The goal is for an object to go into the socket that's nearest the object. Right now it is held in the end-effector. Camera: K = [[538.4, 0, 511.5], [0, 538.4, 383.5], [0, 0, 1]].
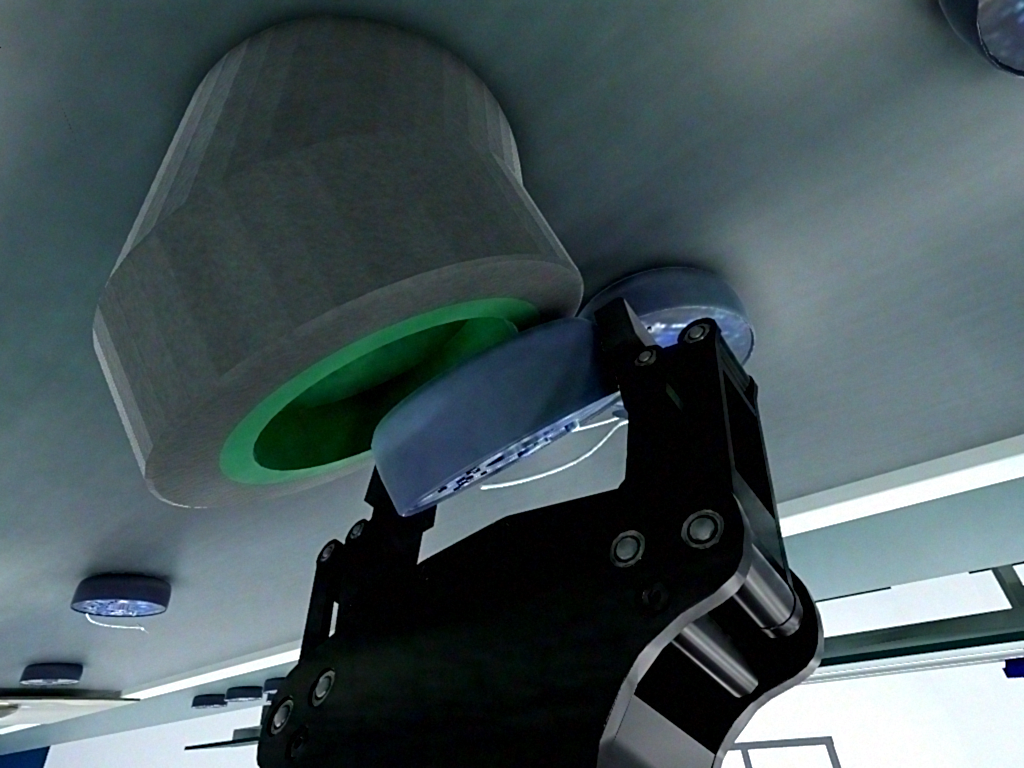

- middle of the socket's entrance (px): (397, 400)
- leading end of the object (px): (483, 381)
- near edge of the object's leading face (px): (477, 347)
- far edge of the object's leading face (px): (486, 403)
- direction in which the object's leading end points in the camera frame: [-0.48, -0.86, 0.18]
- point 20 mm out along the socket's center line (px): (435, 472)
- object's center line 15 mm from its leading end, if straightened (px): (512, 432)
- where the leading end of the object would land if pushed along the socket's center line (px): (473, 365)
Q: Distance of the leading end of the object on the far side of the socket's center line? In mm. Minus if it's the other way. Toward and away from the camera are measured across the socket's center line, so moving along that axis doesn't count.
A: 4.6
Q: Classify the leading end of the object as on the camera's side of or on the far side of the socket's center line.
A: far side
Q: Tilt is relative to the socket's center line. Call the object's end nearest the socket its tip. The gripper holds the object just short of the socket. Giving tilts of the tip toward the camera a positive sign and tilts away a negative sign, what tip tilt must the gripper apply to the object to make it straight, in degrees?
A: -3°
